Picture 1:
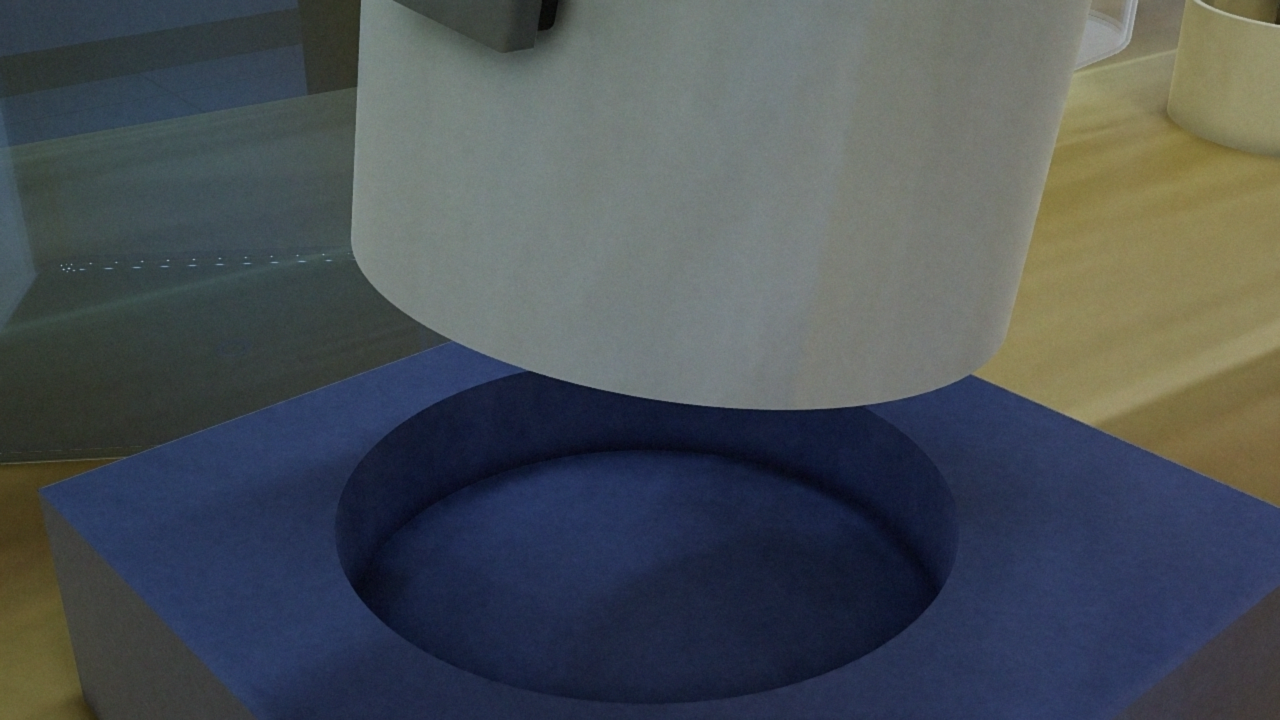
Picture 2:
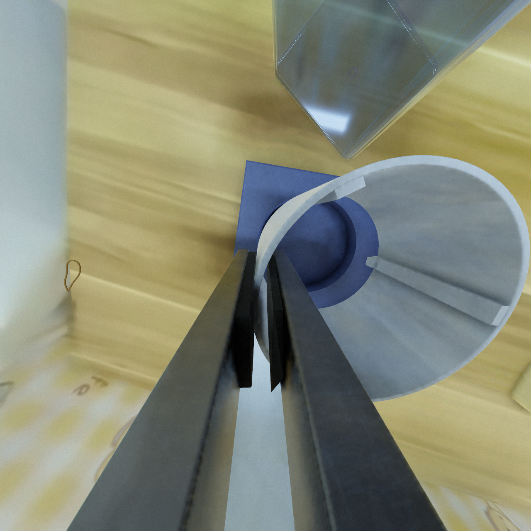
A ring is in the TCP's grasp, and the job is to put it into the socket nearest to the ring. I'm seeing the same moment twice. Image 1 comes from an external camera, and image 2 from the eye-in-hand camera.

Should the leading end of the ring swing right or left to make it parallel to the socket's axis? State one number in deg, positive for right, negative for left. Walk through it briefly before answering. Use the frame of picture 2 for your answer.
Leading end at [319, 257]
50 mm back along its center line: [362, 291]
If it were straight, that would be at [350, 281]
The difference has a component of 14.0 px right
At about 2.77 px/mm, that's 14.0 / 2.77 = 5.1 mm
Its tail end leans asin(5.1 / 50) = 6° that way, so its leading end points left
Answer: 6

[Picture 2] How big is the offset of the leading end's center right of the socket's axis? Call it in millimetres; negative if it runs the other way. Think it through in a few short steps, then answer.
Leading end at [319, 257], socket at [305, 246]
Gap along the axis ≈ 35.8 mm
Pushed straight in, it lands at [309, 249]
Its miss has a component of 4.2 px right
Scale that way ≈ 1.17 px/mm
Offset = 4.2 / 1.17 = 3.6 mm
Answer: 3.6

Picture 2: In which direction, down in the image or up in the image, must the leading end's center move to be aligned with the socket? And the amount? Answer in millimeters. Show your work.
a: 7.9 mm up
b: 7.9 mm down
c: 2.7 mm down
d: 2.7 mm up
Leading end at [319, 257], socket at [305, 246]
Gap along the axis ≈ 35.8 mm
Pushed straight in, it lands at [309, 249]
Its miss has a component of 3.1 px down in the image
Scale that way ≈ 1.15 px/mm
Offset = 3.1 / 1.15 = 2.7 mm
Answer: d

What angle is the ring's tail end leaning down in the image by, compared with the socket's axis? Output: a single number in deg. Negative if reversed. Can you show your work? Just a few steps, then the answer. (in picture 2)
Leading end at [319, 257]
50 mm back along its center line: [362, 291]
If it were straight, that would be at [350, 281]
The difference has a component of 9.7 px down in the image
At about 2.54 px/mm, that's 9.7 / 2.54 = 3.8 mm
Its tail end leans asin(3.8 / 50) = 4° that way, so its leading end points up in the image
Answer: 4

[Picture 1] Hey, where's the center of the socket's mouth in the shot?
[646, 498]

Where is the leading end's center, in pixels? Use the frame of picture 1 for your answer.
[682, 255]

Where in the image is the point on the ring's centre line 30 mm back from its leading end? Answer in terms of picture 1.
[716, 21]

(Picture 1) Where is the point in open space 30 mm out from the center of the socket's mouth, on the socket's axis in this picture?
[647, 301]

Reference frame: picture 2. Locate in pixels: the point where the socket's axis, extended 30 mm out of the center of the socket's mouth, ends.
[312, 251]

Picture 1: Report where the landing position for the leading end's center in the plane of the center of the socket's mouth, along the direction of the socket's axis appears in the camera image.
[678, 494]

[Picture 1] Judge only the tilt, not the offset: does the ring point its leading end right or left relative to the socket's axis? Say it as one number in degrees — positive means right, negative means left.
-7

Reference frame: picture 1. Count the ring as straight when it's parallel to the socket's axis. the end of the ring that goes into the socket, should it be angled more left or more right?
right
